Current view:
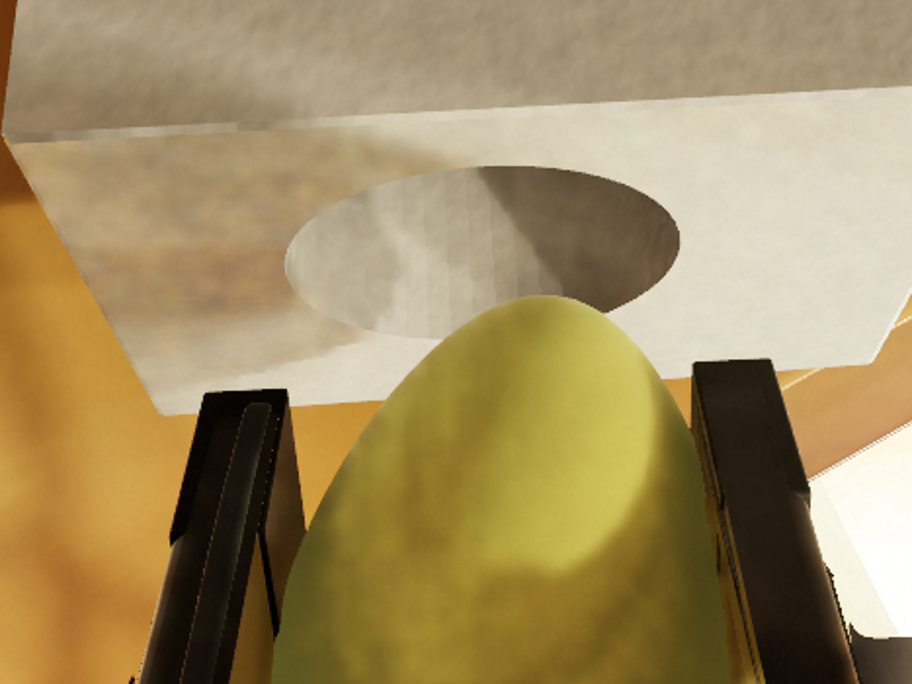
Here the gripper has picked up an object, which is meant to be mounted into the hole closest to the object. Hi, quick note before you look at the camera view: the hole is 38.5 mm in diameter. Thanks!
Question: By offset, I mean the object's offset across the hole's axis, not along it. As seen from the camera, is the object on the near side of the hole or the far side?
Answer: near
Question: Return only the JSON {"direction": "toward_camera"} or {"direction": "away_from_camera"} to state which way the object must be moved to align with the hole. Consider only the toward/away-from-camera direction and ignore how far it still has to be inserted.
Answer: {"direction": "away_from_camera"}
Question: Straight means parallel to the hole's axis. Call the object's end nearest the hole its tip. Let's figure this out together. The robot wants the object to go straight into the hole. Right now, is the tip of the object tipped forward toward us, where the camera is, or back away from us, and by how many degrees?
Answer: Back away from us, 3.4 degrees.
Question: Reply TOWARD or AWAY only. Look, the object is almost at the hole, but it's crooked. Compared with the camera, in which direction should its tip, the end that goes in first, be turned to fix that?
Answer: TOWARD
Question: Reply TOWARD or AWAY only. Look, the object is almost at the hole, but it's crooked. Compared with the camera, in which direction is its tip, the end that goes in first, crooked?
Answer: AWAY
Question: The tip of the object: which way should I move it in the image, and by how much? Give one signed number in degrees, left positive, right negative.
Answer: 11.1°
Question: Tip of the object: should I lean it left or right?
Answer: Left.
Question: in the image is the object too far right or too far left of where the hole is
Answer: too far right
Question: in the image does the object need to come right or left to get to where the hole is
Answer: left
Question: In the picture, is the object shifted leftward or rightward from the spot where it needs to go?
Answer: It's shifted rightward.
